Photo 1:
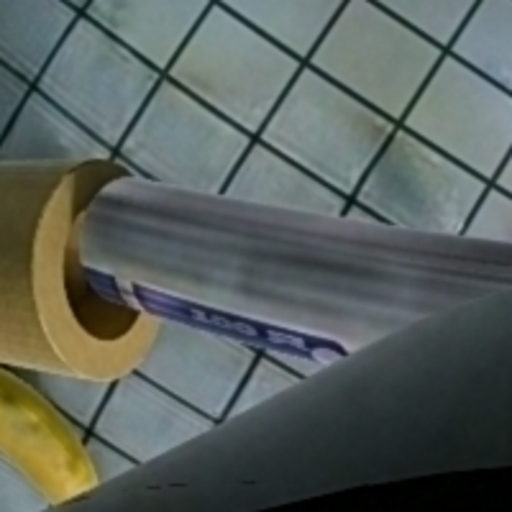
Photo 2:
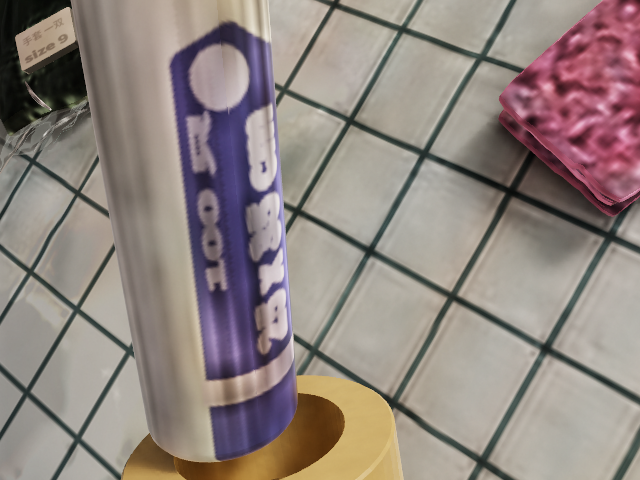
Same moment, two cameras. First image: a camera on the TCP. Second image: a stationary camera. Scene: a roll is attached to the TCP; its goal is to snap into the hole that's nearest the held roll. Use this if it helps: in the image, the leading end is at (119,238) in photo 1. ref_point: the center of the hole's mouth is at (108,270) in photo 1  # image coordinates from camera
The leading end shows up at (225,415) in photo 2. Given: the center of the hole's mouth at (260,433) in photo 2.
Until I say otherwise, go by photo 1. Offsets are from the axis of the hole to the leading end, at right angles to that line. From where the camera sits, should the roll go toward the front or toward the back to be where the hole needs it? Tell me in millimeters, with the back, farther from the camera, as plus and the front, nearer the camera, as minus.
-0.6 mm
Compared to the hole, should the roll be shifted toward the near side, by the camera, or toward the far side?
Toward the near side, 0.6 mm.
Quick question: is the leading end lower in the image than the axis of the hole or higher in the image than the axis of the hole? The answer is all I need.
higher
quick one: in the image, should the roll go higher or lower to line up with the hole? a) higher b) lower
b
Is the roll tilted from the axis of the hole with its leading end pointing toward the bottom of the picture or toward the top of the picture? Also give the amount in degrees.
10° up
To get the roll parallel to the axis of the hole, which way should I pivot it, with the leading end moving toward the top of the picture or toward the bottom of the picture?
down
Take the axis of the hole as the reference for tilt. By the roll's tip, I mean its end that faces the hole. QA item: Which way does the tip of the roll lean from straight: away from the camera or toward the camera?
The tip leans 6° away from the camera.
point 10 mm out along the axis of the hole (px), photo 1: (133,272)
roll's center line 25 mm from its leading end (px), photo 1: (178,254)
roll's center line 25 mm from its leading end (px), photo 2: (215,330)
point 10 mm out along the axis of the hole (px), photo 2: (253,396)
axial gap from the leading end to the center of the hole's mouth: 3.9 mm
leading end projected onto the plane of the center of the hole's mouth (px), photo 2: (228,429)
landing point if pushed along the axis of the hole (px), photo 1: (109,237)
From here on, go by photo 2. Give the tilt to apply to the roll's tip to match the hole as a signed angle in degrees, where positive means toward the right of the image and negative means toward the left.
+4°
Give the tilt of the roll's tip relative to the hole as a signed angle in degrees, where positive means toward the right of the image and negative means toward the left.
-4°
